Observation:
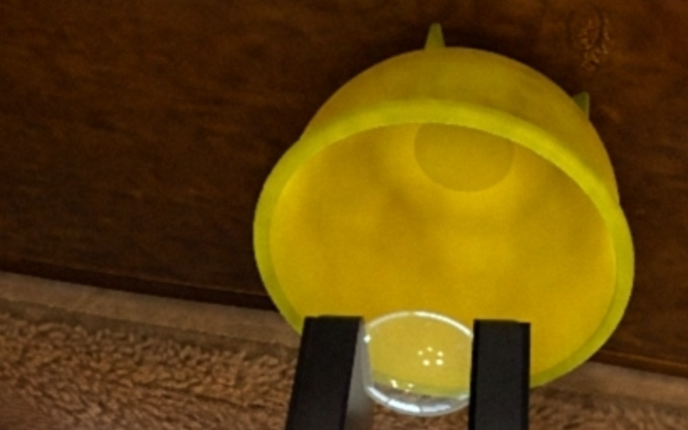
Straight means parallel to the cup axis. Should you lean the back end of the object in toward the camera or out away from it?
toward
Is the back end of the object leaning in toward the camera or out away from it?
away
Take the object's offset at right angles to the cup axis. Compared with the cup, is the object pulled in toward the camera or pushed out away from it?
Pulled in
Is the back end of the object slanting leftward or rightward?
It slants rightward.
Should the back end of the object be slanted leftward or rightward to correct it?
It should be slanted leftward.
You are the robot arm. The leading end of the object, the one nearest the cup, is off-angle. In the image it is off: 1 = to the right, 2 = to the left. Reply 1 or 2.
2
